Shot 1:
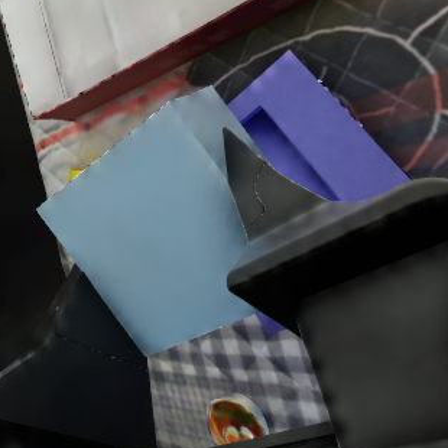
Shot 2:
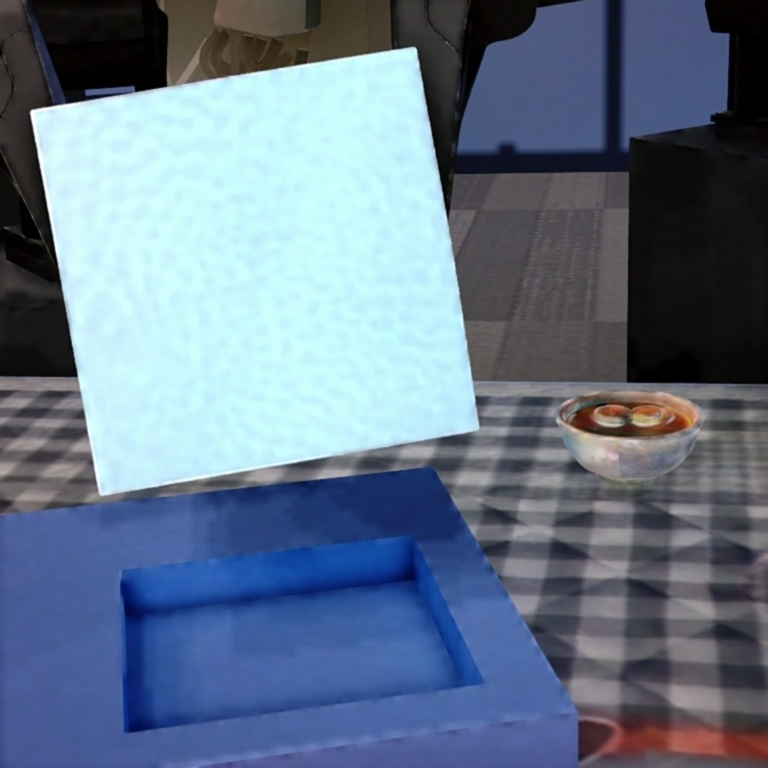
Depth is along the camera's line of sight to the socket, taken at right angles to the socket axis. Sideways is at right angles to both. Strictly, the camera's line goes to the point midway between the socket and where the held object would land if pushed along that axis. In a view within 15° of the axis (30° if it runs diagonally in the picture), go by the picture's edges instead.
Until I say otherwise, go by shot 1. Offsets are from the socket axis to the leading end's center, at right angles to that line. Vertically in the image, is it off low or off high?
High

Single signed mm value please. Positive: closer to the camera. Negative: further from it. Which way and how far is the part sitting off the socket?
-4.5

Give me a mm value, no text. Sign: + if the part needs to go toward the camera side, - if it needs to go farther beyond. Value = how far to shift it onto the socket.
4.5

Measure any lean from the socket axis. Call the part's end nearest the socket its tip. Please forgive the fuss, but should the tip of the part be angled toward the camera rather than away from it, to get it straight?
Yes

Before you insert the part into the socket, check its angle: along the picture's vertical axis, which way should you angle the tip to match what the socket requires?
Down

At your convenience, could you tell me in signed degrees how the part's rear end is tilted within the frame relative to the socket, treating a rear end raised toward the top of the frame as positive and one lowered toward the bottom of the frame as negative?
-14.4°

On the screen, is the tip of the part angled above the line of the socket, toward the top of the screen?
Yes

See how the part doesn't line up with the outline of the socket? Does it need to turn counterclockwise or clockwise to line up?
counterclockwise
